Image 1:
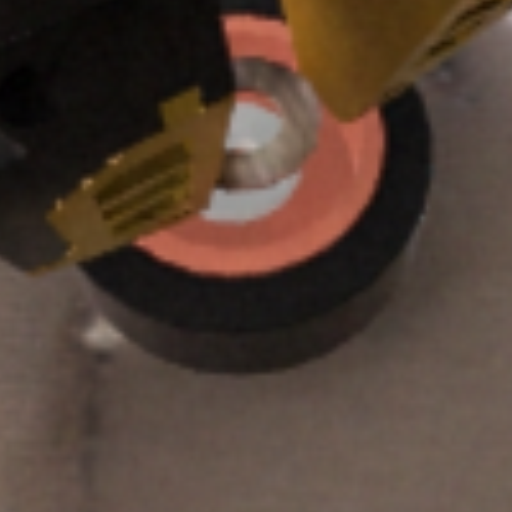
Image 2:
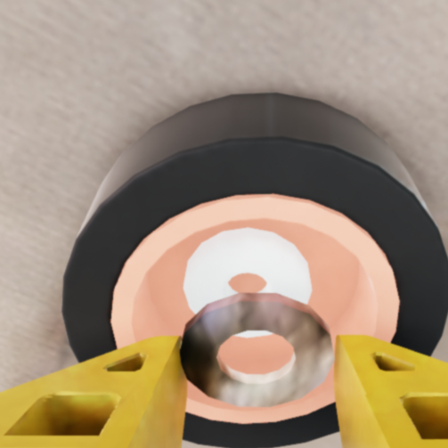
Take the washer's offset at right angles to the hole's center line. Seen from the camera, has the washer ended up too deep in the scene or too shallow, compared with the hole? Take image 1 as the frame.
Too shallow

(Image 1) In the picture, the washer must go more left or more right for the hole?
More left
